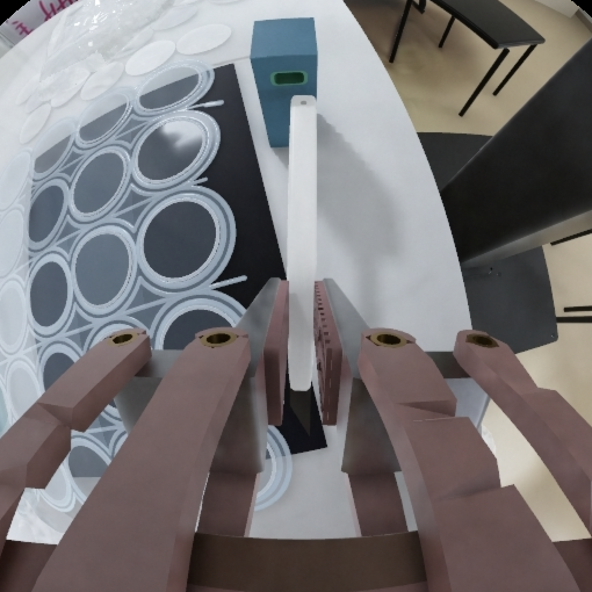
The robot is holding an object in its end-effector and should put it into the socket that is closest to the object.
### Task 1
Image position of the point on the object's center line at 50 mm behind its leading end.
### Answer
[302, 178]
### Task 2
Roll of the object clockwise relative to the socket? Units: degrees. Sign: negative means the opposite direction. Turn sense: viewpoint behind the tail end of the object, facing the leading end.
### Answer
2
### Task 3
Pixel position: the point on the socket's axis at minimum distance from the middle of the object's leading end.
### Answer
[289, 89]
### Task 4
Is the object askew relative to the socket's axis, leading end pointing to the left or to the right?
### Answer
Right
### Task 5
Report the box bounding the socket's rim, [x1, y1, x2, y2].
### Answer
[273, 72, 304, 84]
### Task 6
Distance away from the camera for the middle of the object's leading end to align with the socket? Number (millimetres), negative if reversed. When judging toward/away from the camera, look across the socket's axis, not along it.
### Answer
-5.9
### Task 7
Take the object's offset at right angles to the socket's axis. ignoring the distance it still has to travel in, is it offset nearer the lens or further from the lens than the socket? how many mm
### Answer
further from the lens, 5.9 mm
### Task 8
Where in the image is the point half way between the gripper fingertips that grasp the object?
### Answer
[301, 306]
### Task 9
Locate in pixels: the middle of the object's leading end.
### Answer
[303, 97]
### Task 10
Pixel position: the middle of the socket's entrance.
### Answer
[289, 78]
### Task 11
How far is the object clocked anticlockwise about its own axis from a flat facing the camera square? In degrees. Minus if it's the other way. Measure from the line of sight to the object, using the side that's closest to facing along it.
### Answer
0
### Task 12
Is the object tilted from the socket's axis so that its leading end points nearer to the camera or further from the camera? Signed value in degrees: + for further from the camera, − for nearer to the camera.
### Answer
1
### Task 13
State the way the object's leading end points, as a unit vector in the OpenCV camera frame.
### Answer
[0.01, -1.00, -0.03]
